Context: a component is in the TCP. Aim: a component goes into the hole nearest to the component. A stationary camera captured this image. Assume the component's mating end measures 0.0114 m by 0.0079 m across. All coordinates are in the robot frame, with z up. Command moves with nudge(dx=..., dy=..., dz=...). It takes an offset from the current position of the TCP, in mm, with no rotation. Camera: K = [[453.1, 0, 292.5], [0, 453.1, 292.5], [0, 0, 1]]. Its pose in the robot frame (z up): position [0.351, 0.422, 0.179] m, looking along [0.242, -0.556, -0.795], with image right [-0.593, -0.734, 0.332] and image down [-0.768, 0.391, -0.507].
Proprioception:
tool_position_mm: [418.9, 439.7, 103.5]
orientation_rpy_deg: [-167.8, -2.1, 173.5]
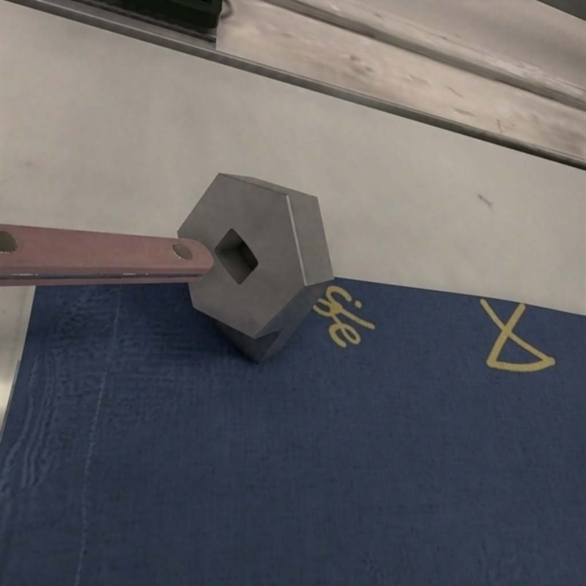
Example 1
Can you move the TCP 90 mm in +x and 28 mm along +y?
nudge(dx=90.0, dy=28.0, dz=0.0)
